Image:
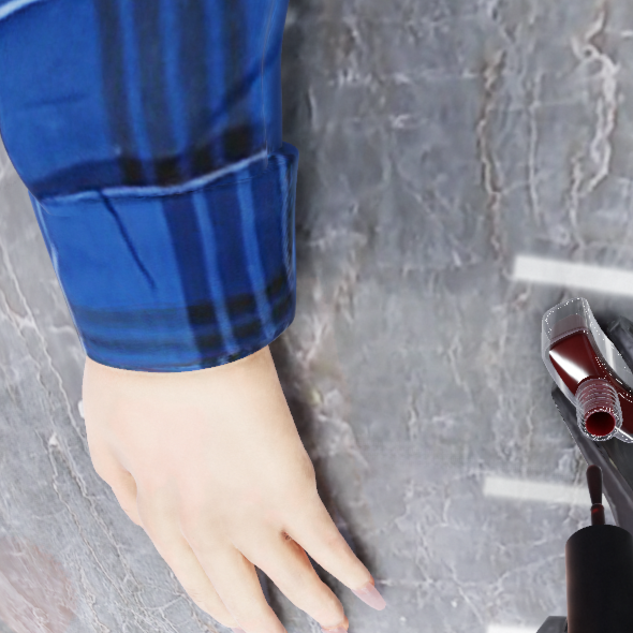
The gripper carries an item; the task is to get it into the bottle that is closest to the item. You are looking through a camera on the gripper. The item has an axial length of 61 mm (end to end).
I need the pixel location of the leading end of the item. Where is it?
(593, 469)
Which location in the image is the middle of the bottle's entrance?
(600, 423)
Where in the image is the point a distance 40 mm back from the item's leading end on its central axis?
(604, 605)
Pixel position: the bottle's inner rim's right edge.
(614, 422)
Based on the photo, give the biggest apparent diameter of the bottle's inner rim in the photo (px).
28 px
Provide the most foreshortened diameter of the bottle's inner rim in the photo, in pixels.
24 px
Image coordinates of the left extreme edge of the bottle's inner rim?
(586, 424)
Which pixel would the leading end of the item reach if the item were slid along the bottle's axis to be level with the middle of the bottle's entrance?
(590, 424)
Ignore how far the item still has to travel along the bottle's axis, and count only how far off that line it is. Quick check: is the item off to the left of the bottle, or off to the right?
It's off to the left.
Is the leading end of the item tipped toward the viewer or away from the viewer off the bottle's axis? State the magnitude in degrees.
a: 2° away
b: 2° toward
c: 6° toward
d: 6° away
c
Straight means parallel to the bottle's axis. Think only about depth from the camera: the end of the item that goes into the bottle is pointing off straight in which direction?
Toward the camera
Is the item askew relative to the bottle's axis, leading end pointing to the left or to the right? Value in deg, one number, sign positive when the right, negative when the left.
0
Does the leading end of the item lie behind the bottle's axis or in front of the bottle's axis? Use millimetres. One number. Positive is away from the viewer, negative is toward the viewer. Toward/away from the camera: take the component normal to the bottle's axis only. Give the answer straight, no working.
0.0
